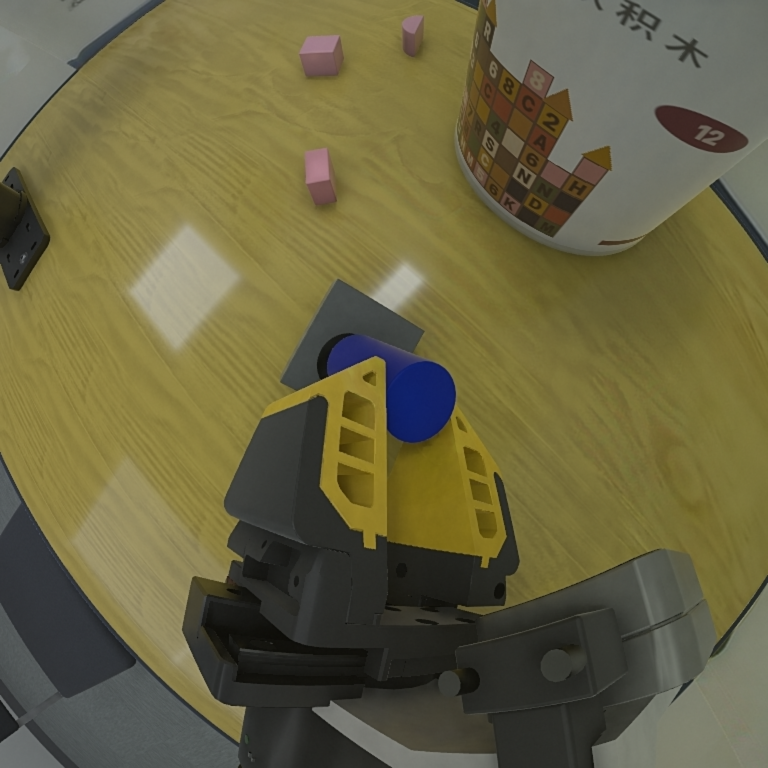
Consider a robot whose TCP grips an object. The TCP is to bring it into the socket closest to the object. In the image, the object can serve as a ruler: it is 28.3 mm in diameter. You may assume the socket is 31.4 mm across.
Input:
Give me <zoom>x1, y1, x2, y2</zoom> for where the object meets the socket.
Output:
<zoom>270, 290, 430, 450</zoom>
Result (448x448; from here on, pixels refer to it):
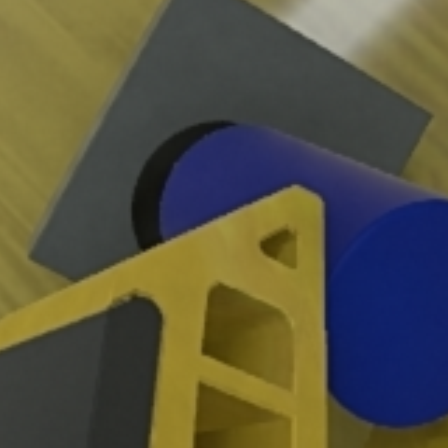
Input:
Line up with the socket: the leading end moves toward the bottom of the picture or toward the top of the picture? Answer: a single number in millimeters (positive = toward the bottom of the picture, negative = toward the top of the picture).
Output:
1.6
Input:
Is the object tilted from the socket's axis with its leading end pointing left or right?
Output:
left
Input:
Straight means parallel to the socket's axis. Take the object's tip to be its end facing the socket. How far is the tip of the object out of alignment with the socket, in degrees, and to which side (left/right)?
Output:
11 degrees, left
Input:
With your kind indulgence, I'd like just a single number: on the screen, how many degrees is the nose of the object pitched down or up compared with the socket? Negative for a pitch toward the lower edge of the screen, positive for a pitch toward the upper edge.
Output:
+7°
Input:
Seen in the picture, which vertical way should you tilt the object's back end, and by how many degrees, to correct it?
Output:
Up, 7°
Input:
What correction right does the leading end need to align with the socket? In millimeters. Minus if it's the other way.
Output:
-1.1
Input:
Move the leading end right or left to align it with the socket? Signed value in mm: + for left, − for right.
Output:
1.1
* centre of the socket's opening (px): (220,210)
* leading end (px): (240,209)
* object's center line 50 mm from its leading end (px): (392,299)
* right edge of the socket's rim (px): (307,207)
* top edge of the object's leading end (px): (244,123)
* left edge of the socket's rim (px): (131,213)
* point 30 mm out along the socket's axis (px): (253,233)
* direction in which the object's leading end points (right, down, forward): [-0.44, -0.26, 0.86]
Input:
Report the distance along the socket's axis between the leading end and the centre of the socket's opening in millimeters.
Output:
Unclear when looking along the axis: probably 1 to 21 mm. A look from the side would help.
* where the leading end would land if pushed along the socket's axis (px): (226,201)
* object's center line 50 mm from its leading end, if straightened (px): (317,256)
